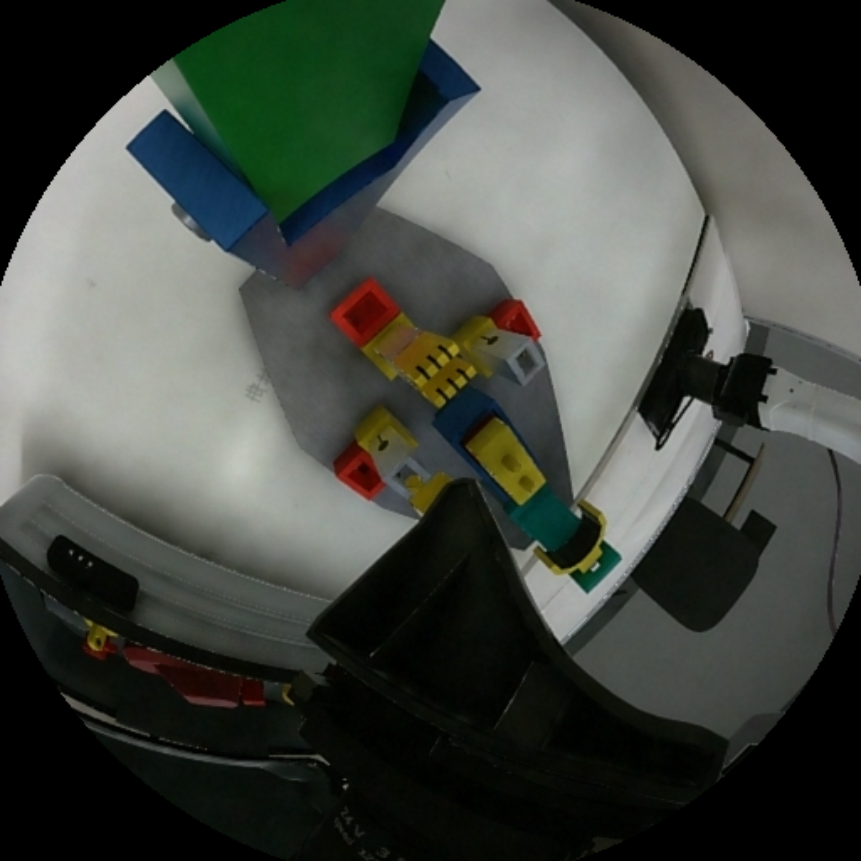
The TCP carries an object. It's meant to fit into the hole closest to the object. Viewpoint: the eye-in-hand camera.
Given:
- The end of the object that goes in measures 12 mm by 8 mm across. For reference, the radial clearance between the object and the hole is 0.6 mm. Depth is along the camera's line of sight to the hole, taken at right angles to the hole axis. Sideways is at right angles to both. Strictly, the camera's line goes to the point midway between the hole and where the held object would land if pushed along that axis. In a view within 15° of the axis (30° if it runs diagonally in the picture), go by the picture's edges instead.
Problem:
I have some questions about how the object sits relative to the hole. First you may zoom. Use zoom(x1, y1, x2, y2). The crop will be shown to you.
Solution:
zoom(320, 360, 490, 530)
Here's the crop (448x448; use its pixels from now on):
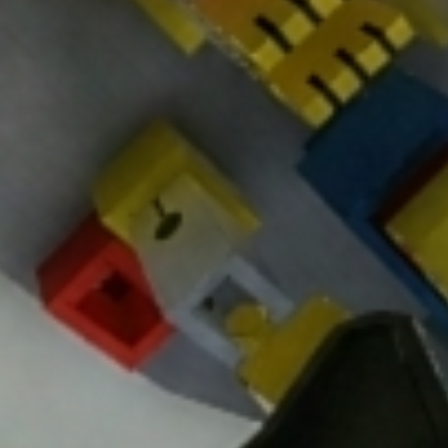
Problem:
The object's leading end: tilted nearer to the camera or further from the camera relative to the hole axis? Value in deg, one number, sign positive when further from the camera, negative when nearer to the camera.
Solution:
2
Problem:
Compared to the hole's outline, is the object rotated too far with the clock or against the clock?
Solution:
with
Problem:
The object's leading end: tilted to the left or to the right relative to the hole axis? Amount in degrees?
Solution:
left, 15°
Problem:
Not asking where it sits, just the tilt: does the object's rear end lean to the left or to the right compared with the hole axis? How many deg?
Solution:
right, 15°
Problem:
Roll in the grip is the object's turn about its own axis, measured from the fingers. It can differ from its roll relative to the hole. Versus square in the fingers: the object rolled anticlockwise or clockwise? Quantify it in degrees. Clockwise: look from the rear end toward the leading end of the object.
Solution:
0°
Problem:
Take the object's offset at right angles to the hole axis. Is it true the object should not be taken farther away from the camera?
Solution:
No
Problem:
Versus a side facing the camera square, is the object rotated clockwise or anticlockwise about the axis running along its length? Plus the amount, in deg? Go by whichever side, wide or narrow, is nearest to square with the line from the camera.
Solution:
clockwise, 13°
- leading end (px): (248, 330)
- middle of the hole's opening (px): (232, 312)
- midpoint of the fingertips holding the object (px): (447, 387)
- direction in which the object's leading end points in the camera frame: [-0.55, -0.24, 0.80]
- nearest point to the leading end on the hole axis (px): (253, 349)
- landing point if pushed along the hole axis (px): (227, 293)
